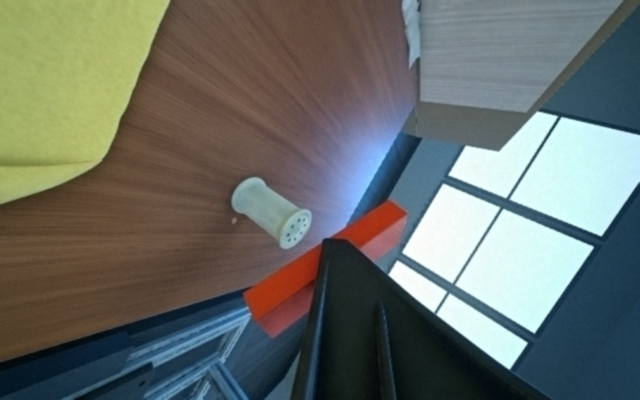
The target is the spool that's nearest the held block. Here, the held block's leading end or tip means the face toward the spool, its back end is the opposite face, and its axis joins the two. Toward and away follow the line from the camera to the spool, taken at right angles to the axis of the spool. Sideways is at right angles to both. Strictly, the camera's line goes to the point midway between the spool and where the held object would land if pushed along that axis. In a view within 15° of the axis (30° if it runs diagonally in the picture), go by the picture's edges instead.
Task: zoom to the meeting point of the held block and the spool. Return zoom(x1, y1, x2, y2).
zoom(180, 110, 460, 390)
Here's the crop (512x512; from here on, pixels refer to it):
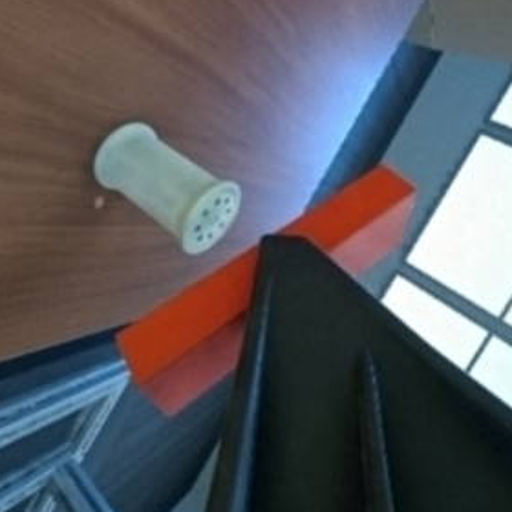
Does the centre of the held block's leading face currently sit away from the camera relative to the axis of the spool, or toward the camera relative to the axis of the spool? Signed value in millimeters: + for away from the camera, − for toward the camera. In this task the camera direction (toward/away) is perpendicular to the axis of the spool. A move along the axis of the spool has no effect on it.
-11
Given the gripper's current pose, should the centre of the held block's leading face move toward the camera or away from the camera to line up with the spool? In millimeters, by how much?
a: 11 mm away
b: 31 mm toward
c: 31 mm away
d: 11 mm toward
a
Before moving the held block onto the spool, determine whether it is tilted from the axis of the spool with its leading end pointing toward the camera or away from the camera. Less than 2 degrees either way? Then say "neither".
Away
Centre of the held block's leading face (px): (270, 263)
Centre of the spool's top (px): (214, 219)
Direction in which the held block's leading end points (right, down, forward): [-0.56, -0.55, 0.61]
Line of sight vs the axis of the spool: 63 degrees
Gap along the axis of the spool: 29 mm
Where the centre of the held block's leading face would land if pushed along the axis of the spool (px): (200, 212)
